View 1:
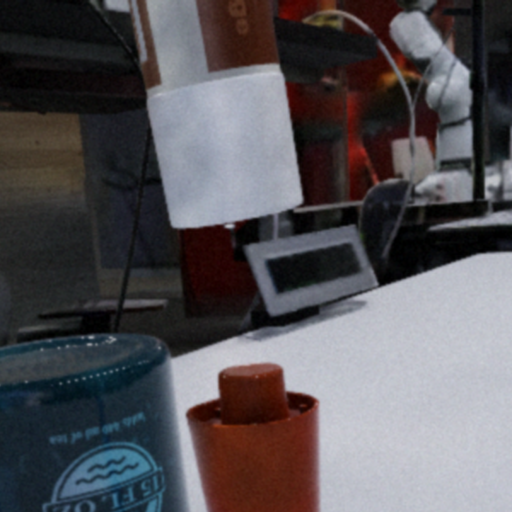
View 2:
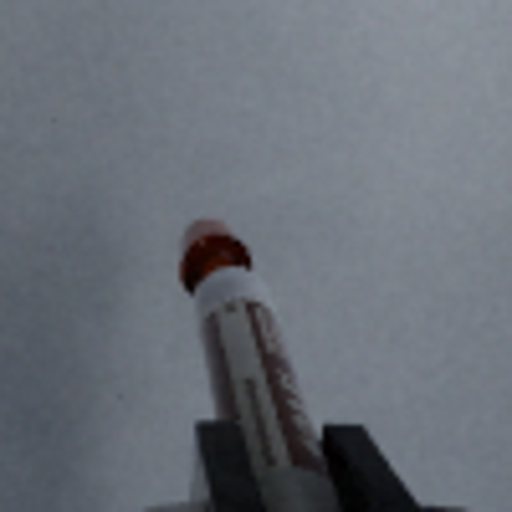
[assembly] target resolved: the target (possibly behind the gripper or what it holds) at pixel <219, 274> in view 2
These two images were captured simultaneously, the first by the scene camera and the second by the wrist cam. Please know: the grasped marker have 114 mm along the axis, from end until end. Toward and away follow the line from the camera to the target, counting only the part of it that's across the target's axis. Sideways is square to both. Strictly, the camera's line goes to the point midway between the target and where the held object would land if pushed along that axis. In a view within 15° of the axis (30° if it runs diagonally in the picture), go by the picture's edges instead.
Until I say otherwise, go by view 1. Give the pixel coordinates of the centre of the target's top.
[250, 369]
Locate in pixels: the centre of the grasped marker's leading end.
[237, 215]
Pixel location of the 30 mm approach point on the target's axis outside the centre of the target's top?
[227, 146]
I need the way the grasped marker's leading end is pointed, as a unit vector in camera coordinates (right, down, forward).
[0.18, 0.95, 0.26]
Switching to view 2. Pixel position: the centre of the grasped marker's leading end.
[231, 301]
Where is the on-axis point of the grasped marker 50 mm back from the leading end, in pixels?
[260, 412]
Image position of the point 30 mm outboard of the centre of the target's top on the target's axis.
[234, 315]
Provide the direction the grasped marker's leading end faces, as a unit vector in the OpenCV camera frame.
[-0.03, -0.49, 0.87]
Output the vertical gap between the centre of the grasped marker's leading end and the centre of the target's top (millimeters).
21 mm
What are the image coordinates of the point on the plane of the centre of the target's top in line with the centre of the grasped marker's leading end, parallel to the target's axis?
[220, 273]
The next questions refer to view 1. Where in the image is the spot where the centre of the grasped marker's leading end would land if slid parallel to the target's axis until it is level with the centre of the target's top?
[252, 368]
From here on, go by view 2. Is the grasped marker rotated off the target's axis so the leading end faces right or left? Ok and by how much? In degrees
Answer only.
Right, 3°
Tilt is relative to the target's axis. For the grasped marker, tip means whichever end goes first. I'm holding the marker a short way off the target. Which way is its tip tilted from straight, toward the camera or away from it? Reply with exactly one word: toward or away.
toward
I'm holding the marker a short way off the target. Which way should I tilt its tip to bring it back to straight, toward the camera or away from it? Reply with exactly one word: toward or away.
away
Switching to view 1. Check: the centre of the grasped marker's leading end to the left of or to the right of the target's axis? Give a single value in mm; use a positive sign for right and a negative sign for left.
0
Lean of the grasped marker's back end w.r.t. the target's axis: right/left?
Left
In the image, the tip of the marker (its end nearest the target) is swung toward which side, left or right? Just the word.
right
